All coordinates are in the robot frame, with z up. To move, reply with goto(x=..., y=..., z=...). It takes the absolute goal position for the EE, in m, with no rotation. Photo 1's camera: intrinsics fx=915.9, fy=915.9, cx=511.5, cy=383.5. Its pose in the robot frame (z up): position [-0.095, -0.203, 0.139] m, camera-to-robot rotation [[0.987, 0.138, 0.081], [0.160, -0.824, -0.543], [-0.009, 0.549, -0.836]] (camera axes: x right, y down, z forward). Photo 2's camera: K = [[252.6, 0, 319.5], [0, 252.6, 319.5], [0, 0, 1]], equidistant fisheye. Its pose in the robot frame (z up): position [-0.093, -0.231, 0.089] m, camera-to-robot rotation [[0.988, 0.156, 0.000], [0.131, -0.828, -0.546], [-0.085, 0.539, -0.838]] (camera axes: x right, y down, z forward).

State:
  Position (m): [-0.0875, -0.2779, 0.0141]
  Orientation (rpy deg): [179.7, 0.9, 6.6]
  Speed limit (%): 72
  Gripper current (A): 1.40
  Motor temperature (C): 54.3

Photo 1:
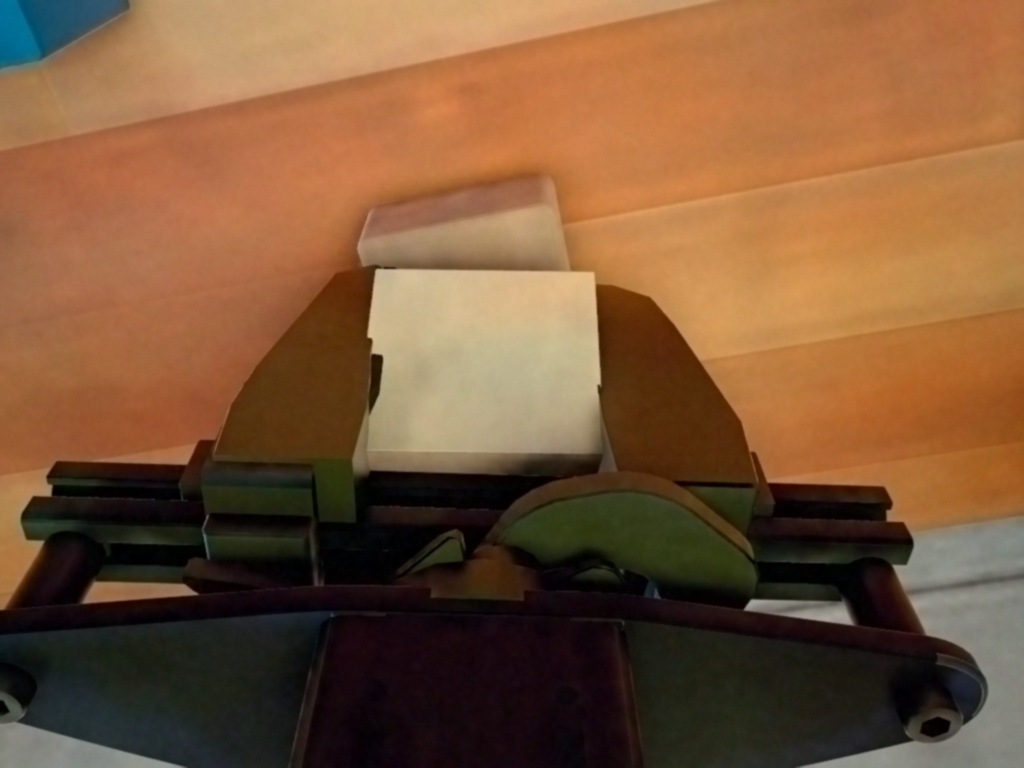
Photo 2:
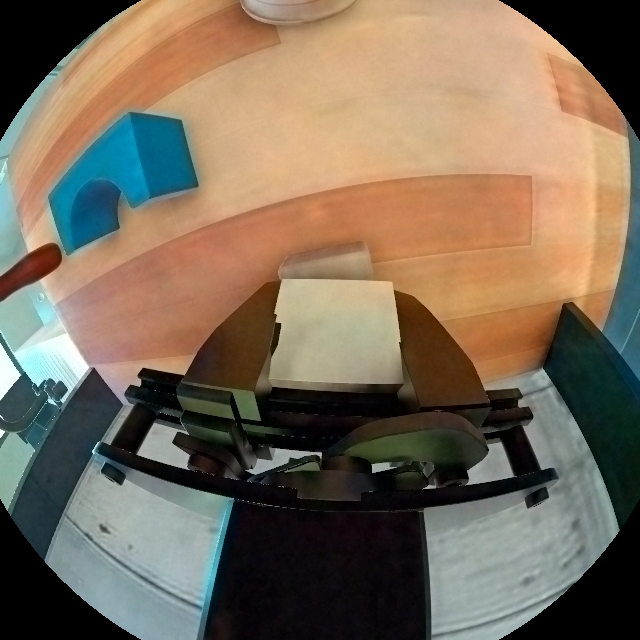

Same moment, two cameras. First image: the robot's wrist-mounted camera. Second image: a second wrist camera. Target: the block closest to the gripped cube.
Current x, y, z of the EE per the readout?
[-0.0875, -0.2779, 0.0141]

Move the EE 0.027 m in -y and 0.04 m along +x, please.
goto(x=-0.0475, y=-0.3049, z=0.0141)
